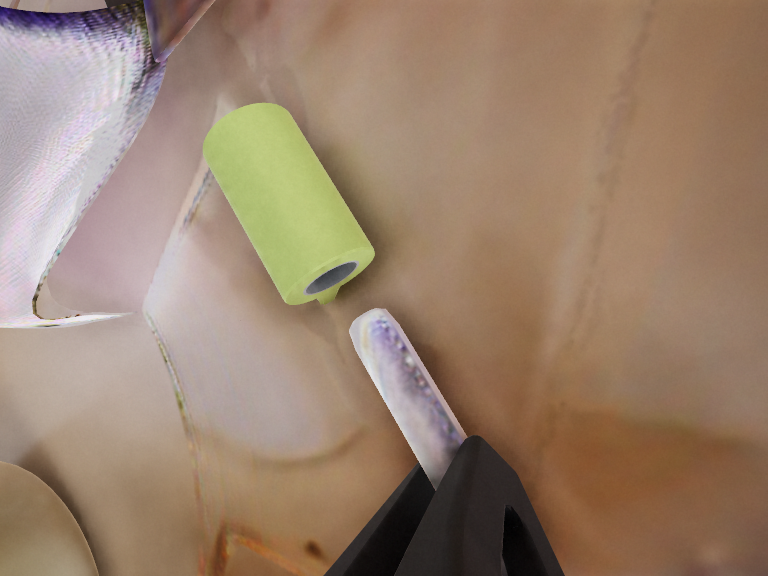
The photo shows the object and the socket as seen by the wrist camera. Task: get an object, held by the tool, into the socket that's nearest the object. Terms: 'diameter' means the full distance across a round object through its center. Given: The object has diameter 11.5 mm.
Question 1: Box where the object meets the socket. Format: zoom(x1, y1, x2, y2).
zoom(220, 210, 490, 480)
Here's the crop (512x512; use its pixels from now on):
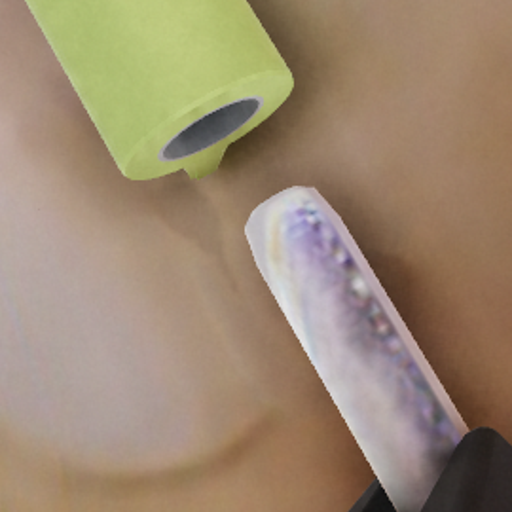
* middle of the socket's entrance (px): (211, 129)
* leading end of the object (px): (275, 201)
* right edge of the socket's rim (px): (259, 101)
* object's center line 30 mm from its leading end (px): (406, 423)
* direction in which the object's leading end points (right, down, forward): [-0.51, -0.83, 0.24]
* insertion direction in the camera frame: [-0.51, -0.84, 0.17]
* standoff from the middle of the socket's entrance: 11.1 mm
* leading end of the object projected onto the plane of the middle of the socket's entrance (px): (230, 125)
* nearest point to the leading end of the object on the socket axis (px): (257, 207)
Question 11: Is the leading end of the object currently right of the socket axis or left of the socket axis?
right
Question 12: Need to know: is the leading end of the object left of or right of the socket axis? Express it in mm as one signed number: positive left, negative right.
-2.2
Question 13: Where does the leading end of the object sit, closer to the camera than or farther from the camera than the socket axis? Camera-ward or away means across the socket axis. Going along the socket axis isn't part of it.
farther
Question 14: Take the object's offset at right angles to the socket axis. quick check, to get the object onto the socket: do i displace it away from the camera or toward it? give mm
toward the camera, 2.8 mm
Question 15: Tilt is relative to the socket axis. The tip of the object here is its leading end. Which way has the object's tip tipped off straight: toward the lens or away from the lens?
Away from the lens, by 3.9°.
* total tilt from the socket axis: 3.9 degrees
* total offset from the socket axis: 3.6 mm
